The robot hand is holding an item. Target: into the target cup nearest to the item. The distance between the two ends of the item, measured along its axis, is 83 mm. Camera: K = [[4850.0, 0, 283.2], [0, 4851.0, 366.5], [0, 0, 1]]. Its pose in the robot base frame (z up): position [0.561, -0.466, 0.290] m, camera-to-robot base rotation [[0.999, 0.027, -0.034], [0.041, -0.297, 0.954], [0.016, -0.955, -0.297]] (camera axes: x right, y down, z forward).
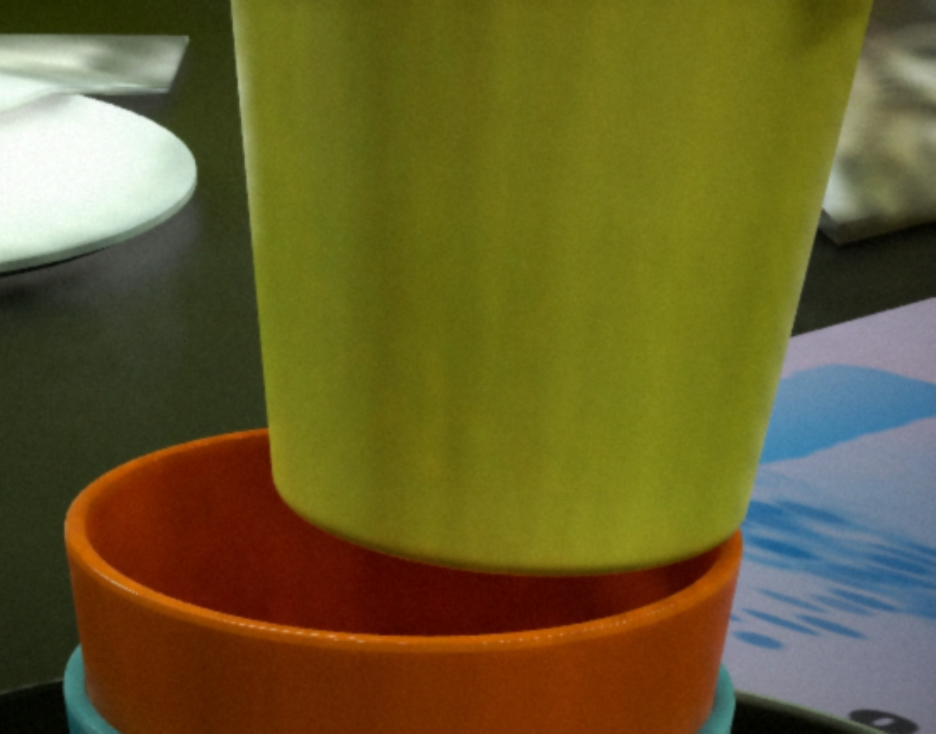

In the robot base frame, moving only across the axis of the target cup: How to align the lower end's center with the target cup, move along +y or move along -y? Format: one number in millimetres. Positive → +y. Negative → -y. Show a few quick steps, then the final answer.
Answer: Move right ≈ -12.0 mm, along [1.00, 0.00, 0.00]
Move to the far side ≈ -4.2 mm, along [0.00, 1.00, 0.00]
y: -12.0 × 0.0 + -4.2 × 1.0 = -4.2 mm
Answer: -4.2

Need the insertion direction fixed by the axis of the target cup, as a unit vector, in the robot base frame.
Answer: [0.00, 0.00, -1.00]

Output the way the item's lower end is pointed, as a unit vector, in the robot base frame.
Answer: [-0.04, -0.01, -1.00]

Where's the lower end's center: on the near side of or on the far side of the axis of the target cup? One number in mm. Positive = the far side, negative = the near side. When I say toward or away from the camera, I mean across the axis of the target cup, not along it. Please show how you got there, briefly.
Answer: Lower end at (508, 502), target cup at (404, 523)
Gap along the axis ≈ 1.5 mm
Pushed straight in, it lands at (508, 514)
Its miss has a component of 12.0 px to the far side
Scale that way ≈ 2.83 px/mm
Offset = 12.0 / 2.83 = 4.2 mm
Answer: +4.2

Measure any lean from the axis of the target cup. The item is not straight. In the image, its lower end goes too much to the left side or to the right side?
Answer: left

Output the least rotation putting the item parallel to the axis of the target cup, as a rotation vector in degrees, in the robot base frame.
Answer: [0, -2, 0]

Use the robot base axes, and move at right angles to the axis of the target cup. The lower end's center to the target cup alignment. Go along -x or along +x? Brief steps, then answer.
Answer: Move right ≈ -12.0 mm, along [1.00, 0.00, 0.00]
Move to the far side ≈ -4.2 mm, along [0.00, 1.00, 0.00]
x: -12.0 × 1.0 + -4.2 × 0.0 = -12.0 mm
Answer: -x

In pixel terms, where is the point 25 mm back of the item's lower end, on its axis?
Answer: (524, 295)

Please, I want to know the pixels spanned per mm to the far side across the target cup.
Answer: 2.8

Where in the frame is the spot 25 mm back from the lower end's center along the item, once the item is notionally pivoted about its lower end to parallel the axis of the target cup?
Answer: (515, 295)

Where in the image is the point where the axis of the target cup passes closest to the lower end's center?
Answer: (404, 510)
